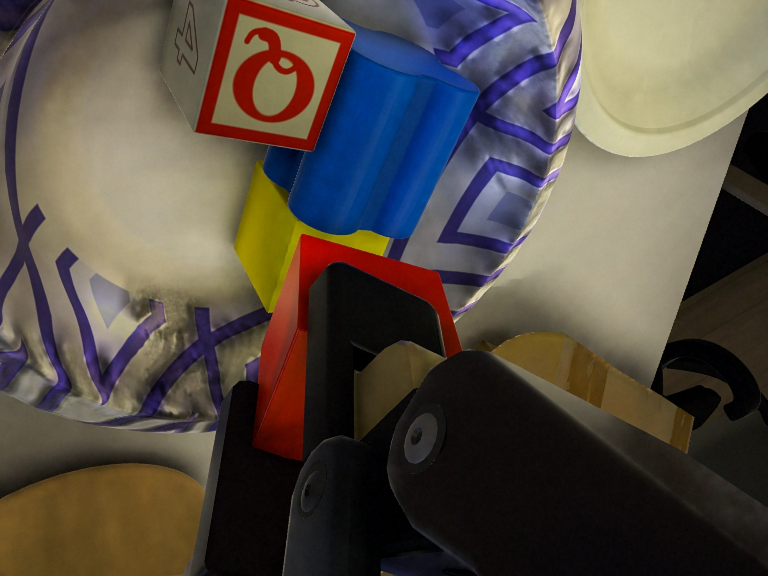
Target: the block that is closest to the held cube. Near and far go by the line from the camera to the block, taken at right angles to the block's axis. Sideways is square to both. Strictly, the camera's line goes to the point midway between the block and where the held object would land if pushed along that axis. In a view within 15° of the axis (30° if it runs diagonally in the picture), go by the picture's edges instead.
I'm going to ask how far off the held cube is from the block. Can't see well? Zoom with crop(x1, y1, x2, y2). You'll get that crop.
crop(30, 10, 450, 430)
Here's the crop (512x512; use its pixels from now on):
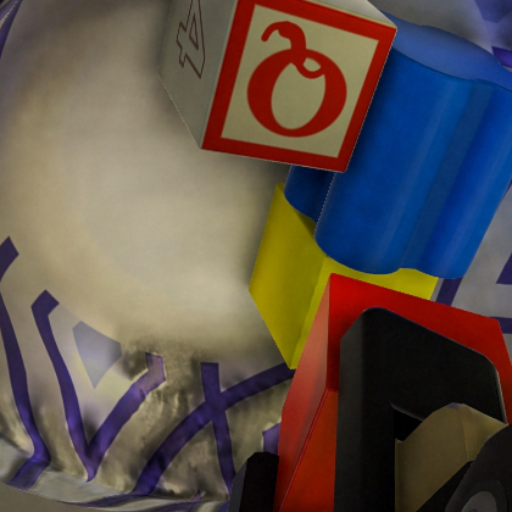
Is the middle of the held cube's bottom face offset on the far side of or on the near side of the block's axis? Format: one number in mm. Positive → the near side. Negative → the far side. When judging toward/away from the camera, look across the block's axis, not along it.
17.6
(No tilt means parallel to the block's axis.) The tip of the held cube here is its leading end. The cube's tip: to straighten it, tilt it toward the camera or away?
Toward, by 17.9°.
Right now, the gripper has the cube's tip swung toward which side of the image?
Right
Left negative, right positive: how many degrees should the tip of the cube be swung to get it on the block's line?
-16.8°
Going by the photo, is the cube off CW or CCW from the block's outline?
It's off 1.5° CW.
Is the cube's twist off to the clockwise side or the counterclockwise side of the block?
clockwise
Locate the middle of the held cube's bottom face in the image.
x=387, y=365
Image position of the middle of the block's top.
x=368, y=315
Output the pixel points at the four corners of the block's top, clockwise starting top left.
x=324, y=255, x=447, y=260, x=403, y=364, x=288, y=371
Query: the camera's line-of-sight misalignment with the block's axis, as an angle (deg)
46.7
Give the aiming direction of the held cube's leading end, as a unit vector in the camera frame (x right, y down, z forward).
[-0.09, -0.57, 0.82]
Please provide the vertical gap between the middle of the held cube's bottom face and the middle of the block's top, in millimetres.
28.6
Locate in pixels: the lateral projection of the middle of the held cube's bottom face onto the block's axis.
x=431, y=407
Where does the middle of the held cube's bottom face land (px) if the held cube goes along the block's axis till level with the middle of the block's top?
x=324, y=269
